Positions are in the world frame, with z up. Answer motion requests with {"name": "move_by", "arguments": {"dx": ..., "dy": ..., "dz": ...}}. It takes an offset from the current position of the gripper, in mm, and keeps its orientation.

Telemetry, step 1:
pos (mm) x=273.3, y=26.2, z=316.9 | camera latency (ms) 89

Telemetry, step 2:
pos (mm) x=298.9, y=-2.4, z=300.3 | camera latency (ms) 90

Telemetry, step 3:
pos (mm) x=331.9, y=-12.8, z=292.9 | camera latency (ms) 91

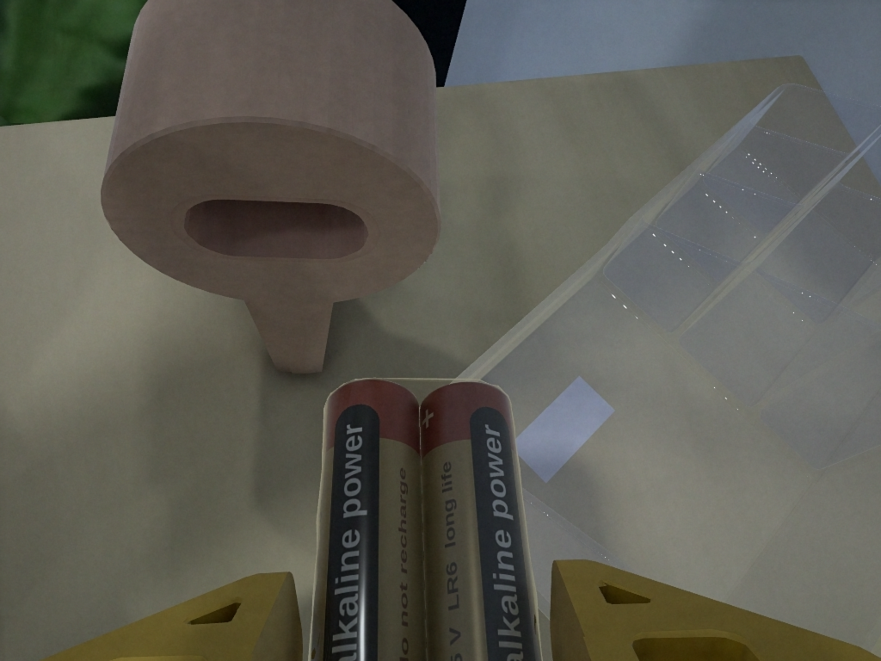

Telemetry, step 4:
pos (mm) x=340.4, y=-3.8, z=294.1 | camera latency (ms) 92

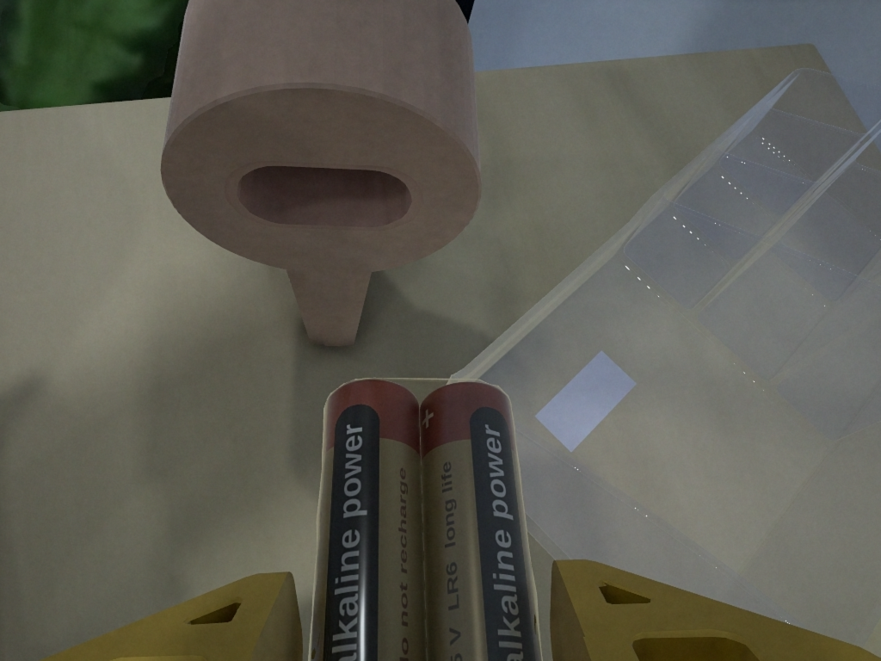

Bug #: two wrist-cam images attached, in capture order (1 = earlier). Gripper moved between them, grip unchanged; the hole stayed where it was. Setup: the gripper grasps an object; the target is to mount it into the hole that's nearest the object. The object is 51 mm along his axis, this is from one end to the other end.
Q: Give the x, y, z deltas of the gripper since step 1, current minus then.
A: x=67.1, y=-30.0, z=-22.8
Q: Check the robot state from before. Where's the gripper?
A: x=340.4, y=-3.8, z=294.1
